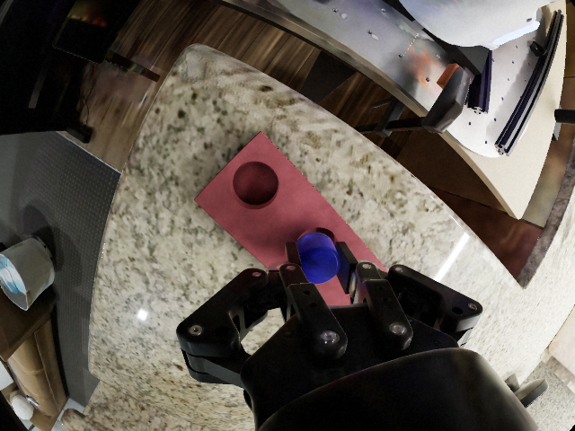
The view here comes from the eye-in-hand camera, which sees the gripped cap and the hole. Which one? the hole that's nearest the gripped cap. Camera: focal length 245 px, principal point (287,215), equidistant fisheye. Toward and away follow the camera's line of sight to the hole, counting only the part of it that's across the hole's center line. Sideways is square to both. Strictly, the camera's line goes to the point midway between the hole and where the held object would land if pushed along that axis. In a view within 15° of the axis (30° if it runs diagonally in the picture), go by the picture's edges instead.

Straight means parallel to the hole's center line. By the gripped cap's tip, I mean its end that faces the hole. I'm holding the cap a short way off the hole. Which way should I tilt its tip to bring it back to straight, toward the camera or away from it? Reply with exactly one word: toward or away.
away

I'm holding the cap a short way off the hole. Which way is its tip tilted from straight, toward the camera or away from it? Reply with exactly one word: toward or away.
toward

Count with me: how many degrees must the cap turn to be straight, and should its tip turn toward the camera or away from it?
4 degrees, away from the camera.

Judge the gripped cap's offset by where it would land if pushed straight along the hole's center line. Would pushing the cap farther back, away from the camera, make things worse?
No

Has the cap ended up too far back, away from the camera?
No

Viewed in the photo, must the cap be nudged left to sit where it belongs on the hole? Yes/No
No
